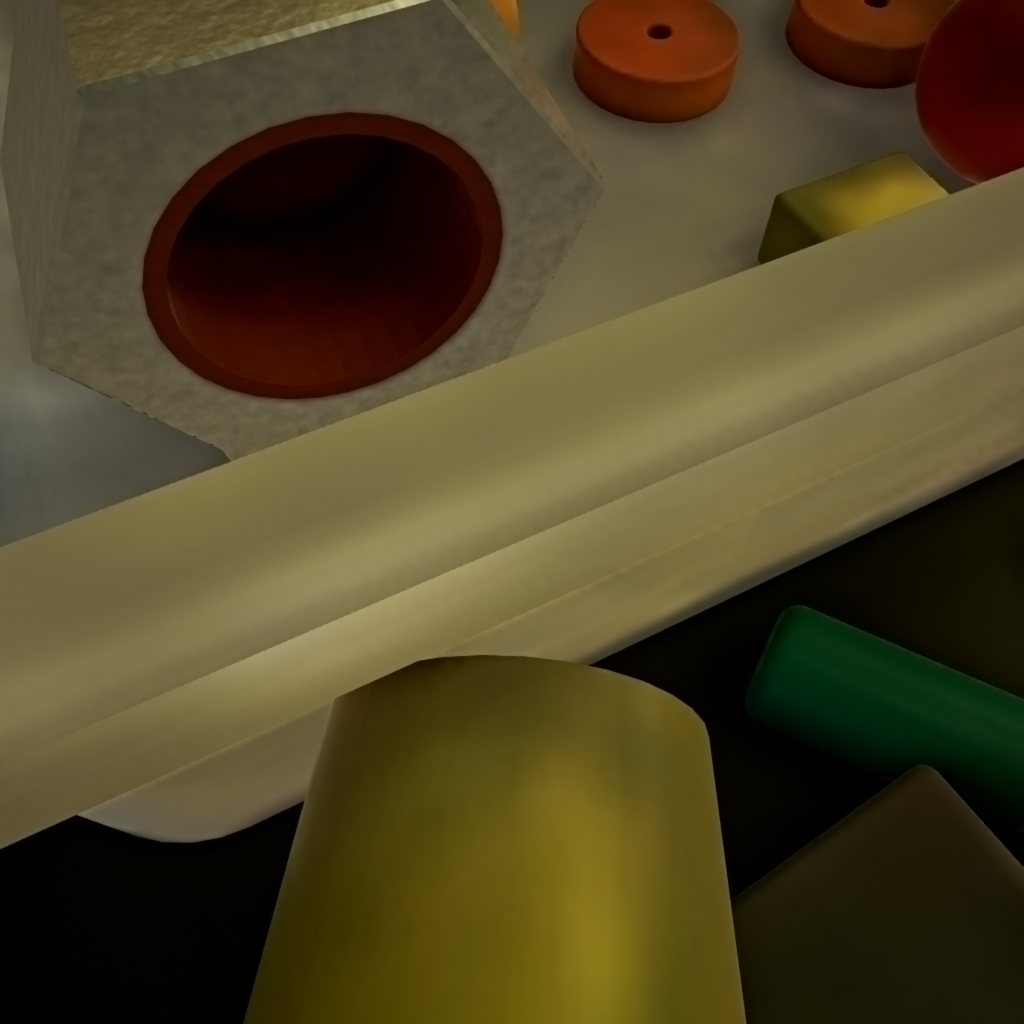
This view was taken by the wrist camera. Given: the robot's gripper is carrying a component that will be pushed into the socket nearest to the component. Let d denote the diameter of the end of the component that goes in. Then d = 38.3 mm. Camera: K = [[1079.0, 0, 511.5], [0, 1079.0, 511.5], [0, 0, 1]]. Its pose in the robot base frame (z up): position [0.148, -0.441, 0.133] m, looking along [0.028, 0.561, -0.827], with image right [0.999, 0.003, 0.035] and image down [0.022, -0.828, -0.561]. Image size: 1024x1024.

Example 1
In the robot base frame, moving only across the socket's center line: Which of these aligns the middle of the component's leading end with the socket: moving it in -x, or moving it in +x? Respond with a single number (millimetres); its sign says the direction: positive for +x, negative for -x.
0.5
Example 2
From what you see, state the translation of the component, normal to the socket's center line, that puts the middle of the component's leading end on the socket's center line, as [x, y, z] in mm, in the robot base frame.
[0.5, 0.2, -6.5]
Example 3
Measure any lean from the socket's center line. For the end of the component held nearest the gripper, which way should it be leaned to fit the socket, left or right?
right
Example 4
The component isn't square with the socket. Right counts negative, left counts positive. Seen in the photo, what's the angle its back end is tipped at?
24°
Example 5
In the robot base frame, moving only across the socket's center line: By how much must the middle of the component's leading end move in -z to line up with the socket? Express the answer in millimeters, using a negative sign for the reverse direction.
6.5
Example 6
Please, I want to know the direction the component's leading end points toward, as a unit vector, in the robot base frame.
[0.07, 1.00, 0.03]
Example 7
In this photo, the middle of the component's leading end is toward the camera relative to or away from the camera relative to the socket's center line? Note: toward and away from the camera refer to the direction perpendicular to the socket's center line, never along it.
toward
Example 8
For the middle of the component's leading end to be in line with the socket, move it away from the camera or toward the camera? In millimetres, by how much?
away, 6.5 mm
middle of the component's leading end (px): (517, 736)
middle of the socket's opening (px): (331, 273)
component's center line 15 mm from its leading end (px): (505, 919)
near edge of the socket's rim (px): (281, 146)
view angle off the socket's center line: 44°
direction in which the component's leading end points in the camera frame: [0.07, -0.84, 0.54]
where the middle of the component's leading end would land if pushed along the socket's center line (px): (321, 233)
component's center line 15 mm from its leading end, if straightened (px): (584, 907)
